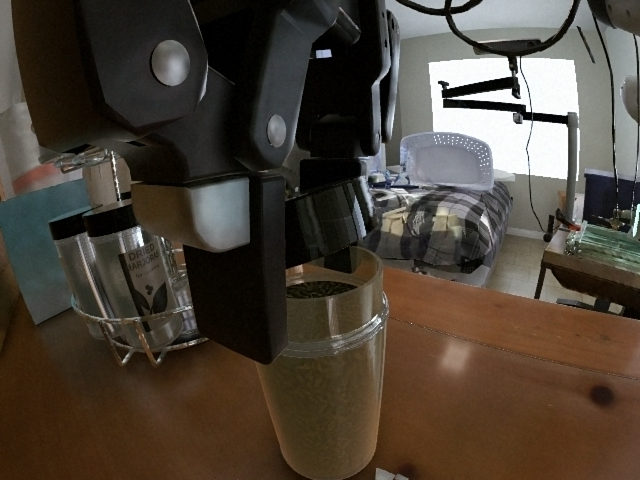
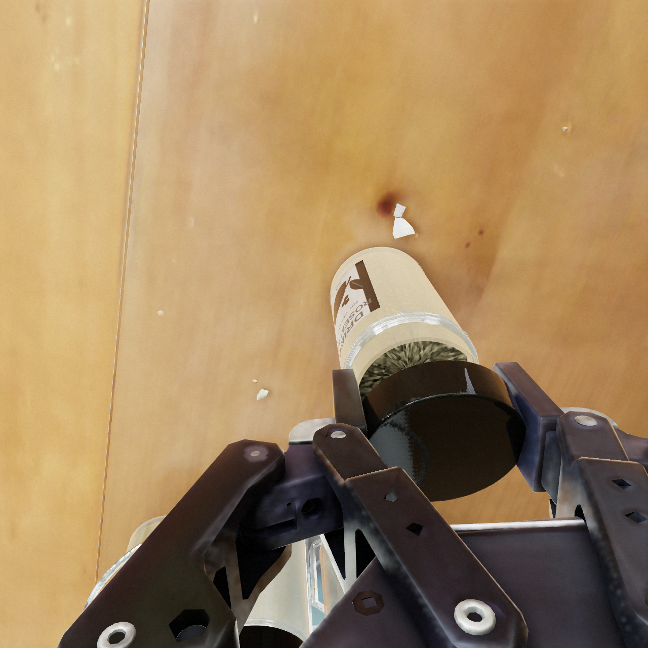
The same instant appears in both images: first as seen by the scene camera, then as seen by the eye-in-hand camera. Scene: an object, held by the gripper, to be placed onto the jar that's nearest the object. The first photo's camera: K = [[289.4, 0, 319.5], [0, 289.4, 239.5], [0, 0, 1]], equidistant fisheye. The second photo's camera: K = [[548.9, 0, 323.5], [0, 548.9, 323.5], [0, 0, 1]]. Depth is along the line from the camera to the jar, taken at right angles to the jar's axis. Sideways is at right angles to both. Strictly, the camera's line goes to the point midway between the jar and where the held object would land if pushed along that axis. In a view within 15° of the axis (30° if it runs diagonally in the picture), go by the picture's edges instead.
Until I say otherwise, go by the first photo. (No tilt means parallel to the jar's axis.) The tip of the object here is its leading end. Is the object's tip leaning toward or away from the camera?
It's leaning toward the camera.
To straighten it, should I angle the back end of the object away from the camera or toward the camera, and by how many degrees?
Toward the camera, 7 degrees
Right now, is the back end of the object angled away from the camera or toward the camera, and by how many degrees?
Away from the camera, 7 degrees
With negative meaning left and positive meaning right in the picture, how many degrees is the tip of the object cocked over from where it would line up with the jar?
13°
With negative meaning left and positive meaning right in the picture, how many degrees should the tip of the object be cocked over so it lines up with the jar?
-13°
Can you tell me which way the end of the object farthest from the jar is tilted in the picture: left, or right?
Left
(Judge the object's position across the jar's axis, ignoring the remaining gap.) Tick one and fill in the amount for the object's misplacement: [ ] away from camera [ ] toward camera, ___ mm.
Toward camera, 1 mm
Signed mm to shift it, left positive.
-4 mm
